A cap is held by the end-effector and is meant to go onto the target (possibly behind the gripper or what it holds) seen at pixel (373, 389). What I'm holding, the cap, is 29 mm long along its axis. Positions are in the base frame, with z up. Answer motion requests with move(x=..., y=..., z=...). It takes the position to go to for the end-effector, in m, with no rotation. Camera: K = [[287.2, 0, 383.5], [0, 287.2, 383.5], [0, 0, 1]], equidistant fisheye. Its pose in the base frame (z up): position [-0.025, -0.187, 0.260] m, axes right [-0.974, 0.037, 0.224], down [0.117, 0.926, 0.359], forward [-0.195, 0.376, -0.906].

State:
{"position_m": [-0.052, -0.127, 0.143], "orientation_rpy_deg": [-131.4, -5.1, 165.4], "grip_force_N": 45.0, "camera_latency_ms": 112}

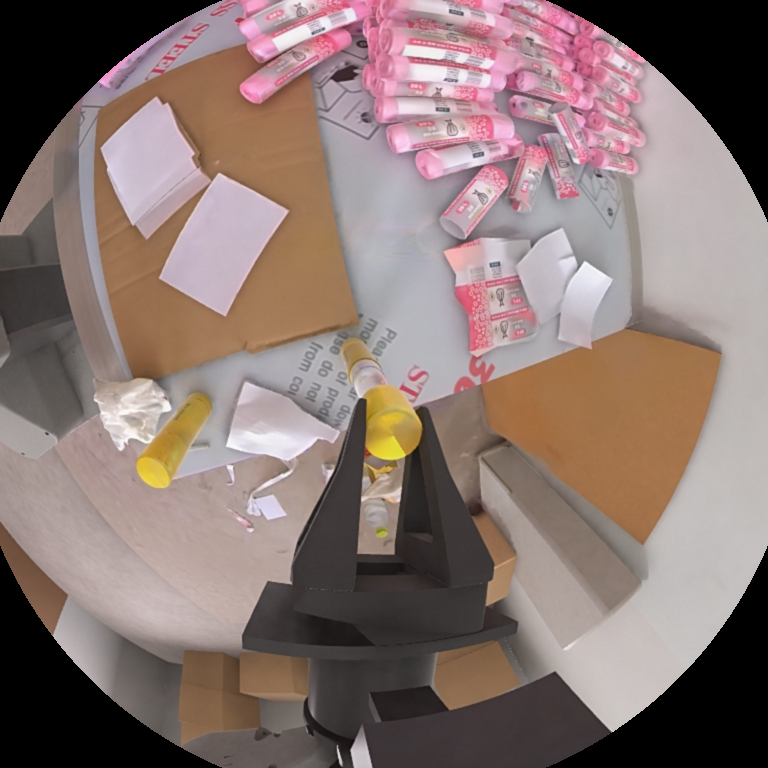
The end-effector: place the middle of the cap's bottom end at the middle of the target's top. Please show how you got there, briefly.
Now at [-0.052, -0.127, 0.143]
Move by [-0.001, 0.004, -0.034]
x: -0.052 - 0.001 = -0.053
y: -0.127 + 0.004 = -0.123
z: 0.143 - 0.034 = 0.109
Answer: move(x=-0.053, y=-0.123, z=0.109)
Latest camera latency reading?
112 ms
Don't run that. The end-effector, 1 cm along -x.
move(x=-0.062, y=-0.127, z=0.143)
